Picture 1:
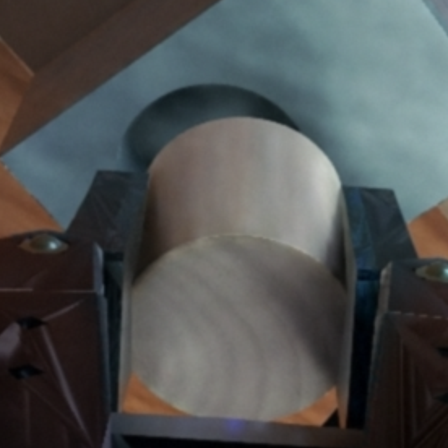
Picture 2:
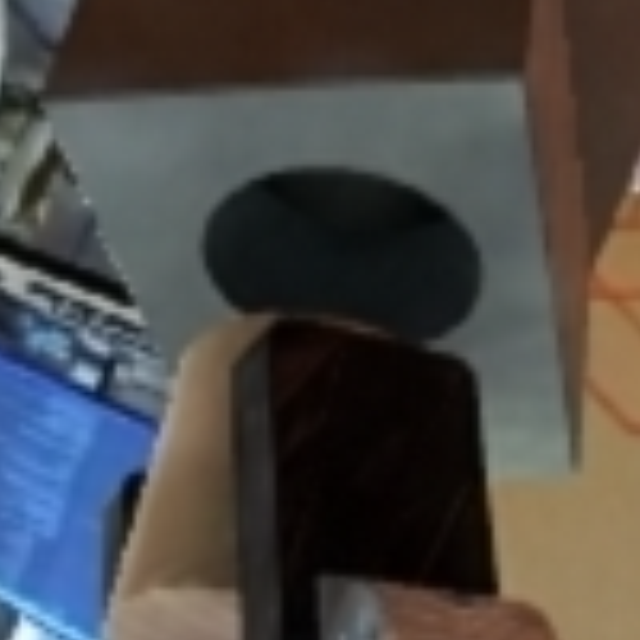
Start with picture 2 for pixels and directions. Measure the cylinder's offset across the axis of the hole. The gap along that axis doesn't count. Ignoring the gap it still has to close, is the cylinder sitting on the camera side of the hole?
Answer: No
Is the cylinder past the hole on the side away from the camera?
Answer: Yes
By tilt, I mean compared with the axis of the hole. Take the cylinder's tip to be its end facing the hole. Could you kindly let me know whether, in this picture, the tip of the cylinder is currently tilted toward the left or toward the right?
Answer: The tip is tilted toward the right.
